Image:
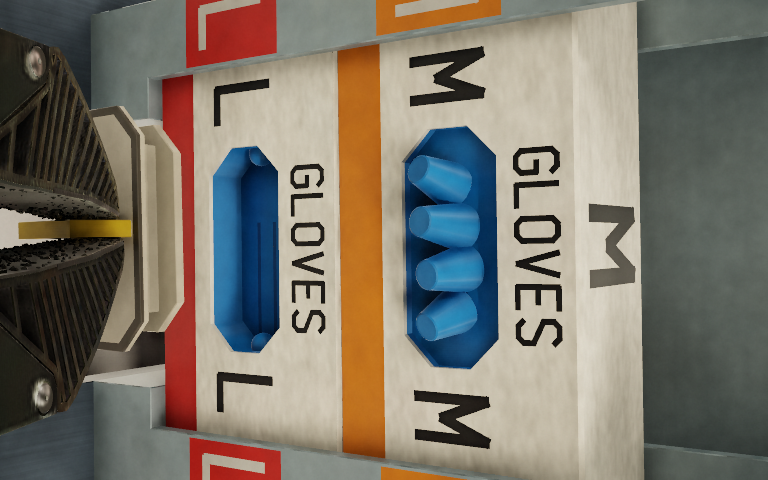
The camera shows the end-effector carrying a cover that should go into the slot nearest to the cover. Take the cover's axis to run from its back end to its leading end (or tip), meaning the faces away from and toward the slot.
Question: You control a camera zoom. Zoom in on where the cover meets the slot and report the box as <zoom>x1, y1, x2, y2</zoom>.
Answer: <zoom>20, 30, 470, 480</zoom>
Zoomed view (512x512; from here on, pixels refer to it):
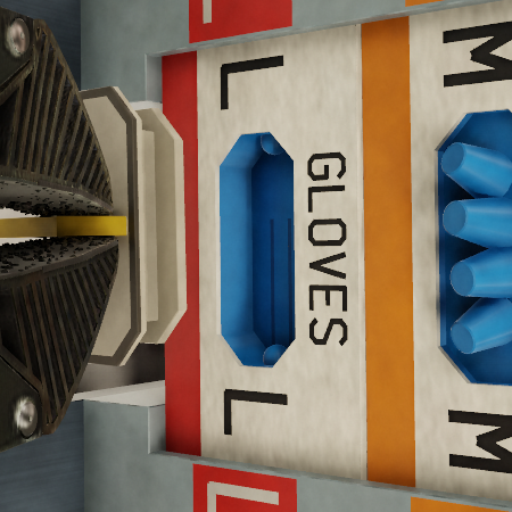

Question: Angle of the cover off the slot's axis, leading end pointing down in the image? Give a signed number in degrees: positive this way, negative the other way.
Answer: -0.9

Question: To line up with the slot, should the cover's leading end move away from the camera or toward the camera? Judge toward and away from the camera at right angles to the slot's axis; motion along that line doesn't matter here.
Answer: Away

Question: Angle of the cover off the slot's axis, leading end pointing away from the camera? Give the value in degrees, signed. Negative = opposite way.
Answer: -3.3

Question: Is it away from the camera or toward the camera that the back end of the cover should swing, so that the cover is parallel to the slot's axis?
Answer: Toward

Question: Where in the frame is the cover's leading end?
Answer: (147, 226)

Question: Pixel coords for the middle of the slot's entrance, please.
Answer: (254, 249)

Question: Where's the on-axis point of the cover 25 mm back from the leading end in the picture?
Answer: (44, 227)

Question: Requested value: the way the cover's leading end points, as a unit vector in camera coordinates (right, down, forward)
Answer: [0.60, -0.02, 0.80]

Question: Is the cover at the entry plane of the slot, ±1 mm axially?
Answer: No

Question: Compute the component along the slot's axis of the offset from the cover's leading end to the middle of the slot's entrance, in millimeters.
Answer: 35.9 mm

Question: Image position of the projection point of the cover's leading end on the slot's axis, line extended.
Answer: (141, 250)

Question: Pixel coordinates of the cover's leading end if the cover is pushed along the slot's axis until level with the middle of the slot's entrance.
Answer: (260, 227)

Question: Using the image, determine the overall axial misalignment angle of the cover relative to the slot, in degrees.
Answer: 3.4°
